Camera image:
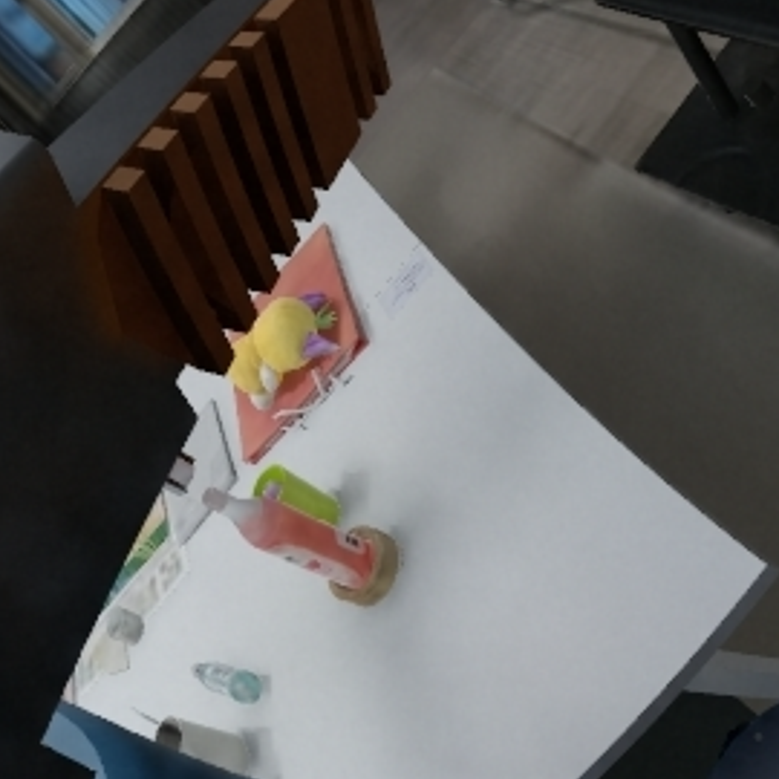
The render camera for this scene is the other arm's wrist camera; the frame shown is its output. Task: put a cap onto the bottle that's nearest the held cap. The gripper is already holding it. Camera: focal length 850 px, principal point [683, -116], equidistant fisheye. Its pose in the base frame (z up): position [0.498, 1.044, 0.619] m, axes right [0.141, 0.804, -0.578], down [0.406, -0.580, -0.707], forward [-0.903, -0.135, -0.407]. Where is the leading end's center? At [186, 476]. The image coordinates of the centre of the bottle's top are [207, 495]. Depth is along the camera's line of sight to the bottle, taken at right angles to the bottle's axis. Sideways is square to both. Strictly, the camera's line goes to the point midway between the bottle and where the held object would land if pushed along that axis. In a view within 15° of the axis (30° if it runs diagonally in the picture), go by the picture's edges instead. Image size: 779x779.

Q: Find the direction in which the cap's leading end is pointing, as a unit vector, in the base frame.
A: [0.03, -0.06, -1.00]
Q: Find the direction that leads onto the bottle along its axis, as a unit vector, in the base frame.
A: [0.00, 0.00, -1.00]
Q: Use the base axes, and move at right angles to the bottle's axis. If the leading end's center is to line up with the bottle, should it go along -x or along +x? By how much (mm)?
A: Unclear from this view: somewhere between 1.0 mm -x and 14.0 mm +x. A closer look or another angle would help.
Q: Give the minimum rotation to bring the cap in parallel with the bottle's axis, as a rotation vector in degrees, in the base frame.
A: [3, 2, 0]
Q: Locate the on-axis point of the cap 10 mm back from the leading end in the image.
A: [178, 472]
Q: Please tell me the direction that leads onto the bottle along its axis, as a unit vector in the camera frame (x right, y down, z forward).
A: [0.58, 0.71, 0.41]
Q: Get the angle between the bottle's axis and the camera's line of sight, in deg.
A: 66
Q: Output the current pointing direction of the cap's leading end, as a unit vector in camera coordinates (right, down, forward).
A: [0.54, 0.75, 0.39]
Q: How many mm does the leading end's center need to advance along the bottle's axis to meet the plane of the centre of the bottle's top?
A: Hard to tell at this size: probably 0 to 56 mm. A closer look would help.
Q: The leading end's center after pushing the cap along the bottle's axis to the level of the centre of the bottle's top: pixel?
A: [210, 489]
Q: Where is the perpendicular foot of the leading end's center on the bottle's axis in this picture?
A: [182, 482]
